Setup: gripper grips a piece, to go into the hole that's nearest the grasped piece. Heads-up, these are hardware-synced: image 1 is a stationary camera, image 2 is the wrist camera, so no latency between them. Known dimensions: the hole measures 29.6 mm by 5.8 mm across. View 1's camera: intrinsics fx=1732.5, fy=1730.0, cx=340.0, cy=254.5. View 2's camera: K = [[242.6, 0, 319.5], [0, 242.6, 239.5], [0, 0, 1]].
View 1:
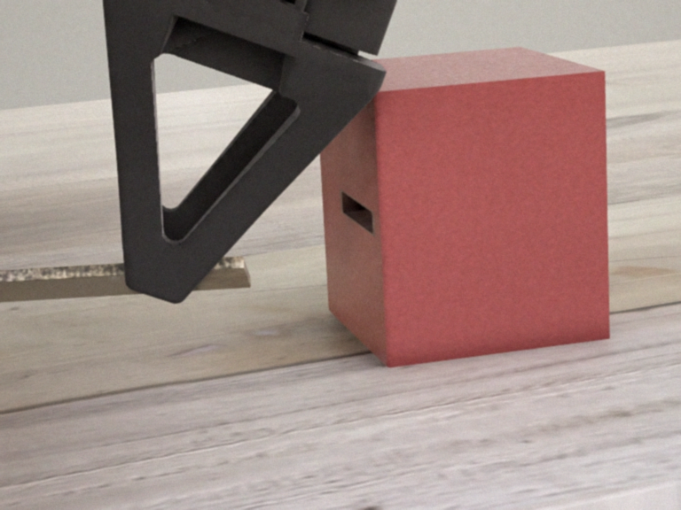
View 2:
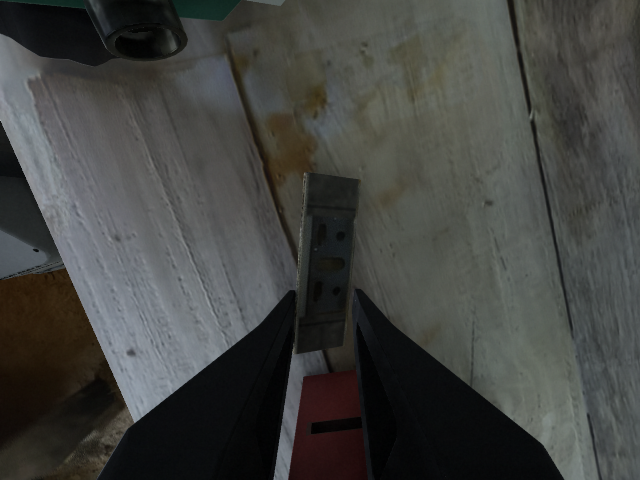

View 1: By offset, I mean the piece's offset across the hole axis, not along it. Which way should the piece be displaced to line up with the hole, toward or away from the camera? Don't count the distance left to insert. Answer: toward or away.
away
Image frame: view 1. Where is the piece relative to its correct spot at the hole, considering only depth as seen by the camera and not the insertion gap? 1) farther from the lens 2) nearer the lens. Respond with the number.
2
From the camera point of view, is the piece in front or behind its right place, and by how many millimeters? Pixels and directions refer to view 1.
In front, 3.2 mm
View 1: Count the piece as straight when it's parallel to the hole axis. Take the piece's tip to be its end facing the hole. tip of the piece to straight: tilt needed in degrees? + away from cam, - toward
+14°
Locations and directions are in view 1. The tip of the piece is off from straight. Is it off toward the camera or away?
toward
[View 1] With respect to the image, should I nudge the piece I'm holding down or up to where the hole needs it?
up
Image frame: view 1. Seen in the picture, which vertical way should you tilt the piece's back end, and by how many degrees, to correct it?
Down, 3°
